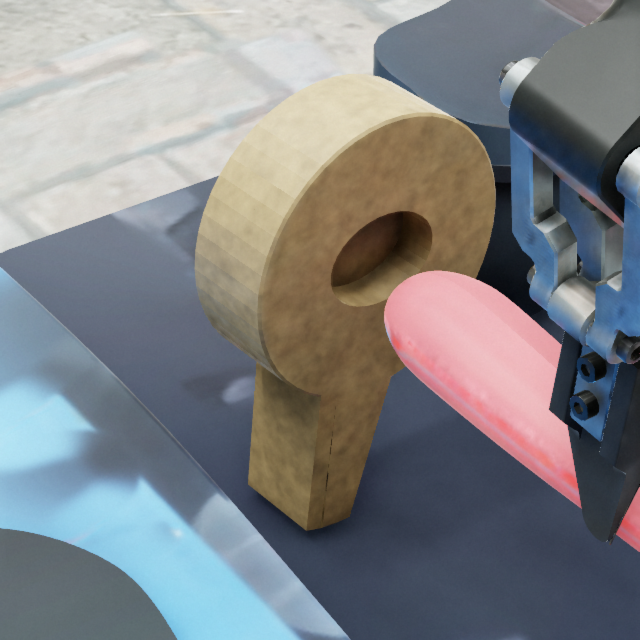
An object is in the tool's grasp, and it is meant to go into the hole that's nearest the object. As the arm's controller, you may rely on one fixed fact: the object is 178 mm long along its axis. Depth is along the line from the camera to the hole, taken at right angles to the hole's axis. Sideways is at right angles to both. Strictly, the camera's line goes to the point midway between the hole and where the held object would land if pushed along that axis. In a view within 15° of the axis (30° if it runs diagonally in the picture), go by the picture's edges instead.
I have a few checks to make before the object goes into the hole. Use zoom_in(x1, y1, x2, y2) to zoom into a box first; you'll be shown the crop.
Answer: zoom_in(270, 130, 640, 500)
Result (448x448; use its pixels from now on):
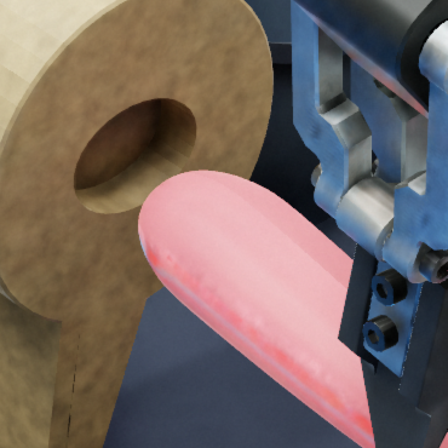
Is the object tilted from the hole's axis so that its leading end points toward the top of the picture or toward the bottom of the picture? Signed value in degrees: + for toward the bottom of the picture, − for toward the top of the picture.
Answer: -4
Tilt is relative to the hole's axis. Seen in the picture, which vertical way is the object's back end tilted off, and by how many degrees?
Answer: Down, 4°
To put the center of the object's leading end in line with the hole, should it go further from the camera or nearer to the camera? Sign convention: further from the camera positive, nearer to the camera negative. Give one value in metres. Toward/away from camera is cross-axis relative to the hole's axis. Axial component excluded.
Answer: -0.0033
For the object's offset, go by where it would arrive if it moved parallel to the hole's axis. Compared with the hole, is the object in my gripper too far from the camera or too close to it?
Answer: It's too far from the camera.
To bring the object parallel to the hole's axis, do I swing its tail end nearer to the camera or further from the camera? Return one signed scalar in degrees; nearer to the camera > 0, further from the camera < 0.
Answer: 3
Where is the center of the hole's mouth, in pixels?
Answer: (136, 156)
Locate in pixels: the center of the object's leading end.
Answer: (170, 200)
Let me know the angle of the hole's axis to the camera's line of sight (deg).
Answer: 51
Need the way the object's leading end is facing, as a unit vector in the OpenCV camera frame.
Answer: [-0.63, -0.51, 0.58]
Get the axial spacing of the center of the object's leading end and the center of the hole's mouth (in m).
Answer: 0.0105
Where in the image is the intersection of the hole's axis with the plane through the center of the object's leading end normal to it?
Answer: (171, 179)
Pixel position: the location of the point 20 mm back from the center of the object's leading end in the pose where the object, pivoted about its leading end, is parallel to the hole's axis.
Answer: (241, 246)
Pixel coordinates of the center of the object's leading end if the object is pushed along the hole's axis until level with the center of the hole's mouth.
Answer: (135, 176)
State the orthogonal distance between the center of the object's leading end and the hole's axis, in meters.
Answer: 0.0047
